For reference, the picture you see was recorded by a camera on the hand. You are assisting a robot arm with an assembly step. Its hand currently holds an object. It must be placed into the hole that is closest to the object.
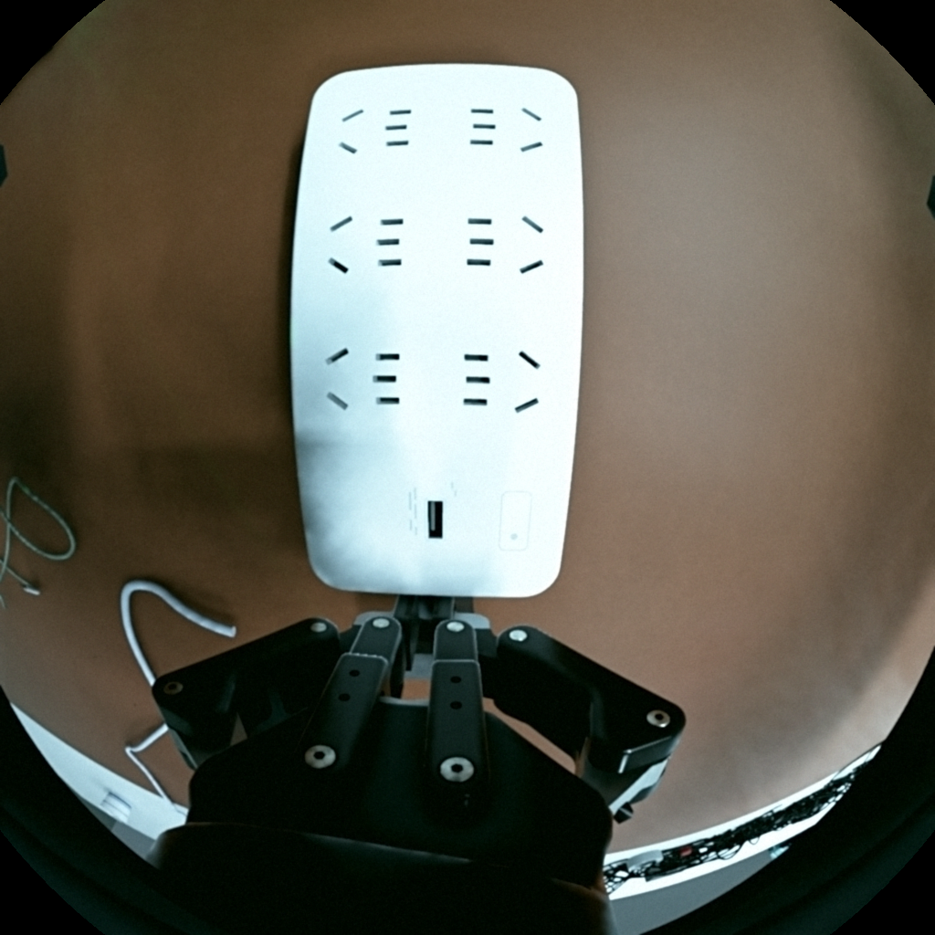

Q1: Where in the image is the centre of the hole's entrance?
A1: (430, 631)

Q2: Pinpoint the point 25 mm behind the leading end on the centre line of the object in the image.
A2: (427, 560)

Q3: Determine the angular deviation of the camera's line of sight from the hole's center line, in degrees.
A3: 47

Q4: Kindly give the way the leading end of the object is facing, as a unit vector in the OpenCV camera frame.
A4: [-0.03, 0.96, 0.28]

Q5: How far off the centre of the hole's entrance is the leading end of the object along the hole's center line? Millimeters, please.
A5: 9.9 mm

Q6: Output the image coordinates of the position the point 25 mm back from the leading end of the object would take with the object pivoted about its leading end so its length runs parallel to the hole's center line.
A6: (426, 562)

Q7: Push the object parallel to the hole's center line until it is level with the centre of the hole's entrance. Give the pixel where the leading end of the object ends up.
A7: (429, 631)

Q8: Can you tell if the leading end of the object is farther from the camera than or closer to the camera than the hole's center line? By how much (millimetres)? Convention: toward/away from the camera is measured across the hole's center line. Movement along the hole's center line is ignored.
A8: 0.2 mm farther

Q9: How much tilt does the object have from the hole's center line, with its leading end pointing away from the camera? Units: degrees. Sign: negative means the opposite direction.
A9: -4

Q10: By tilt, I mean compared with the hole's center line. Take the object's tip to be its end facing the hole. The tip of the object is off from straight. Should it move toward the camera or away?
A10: away

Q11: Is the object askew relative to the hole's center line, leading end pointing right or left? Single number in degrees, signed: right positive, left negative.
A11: -1

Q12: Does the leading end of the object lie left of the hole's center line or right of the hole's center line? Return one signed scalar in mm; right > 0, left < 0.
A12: -0.2
